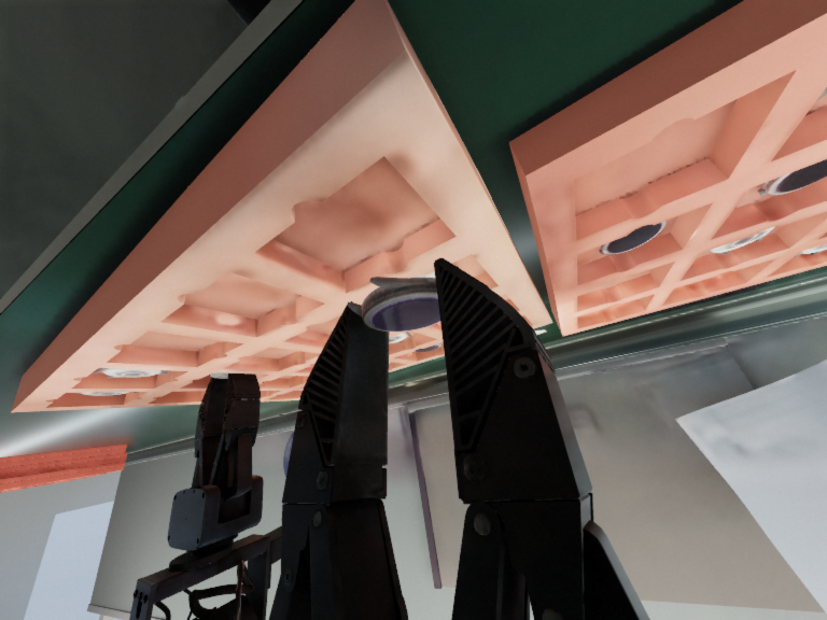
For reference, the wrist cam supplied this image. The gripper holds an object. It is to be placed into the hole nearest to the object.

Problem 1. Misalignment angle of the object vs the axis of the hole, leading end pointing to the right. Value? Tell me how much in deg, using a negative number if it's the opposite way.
0
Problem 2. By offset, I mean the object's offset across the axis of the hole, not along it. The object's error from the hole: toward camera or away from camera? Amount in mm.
Toward camera, 2.7 mm.
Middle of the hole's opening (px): (358, 245)
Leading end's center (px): (408, 296)
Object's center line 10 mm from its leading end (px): (411, 316)
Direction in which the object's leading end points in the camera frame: [-0.17, -0.91, 0.39]
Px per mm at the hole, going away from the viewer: 1.3
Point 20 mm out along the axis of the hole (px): (362, 280)
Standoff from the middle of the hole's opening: 32.7 mm
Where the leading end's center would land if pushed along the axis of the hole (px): (397, 237)
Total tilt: 0°
